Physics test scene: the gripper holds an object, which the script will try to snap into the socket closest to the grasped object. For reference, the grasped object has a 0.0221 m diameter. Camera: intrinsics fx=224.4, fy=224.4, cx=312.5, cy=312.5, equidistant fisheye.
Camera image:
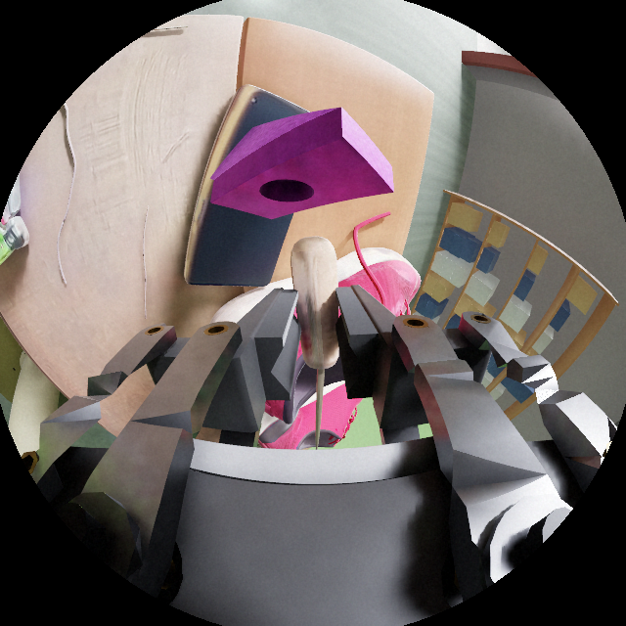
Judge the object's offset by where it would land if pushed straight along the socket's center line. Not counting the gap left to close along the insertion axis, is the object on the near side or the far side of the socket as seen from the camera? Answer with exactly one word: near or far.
near
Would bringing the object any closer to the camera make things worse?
Yes
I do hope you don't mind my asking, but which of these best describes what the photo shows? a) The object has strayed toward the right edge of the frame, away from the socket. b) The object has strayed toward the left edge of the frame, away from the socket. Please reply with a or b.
a
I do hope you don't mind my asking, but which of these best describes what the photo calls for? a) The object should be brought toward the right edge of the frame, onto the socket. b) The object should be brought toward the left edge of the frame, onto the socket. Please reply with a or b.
b
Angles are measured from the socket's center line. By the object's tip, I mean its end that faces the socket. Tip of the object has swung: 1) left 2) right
1
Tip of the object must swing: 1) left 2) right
2
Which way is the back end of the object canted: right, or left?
It's canted right.
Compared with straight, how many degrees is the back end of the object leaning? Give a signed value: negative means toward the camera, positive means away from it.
+15°
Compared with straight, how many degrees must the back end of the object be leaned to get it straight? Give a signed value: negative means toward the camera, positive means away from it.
-15°
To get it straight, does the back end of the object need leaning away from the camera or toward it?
Toward the camera
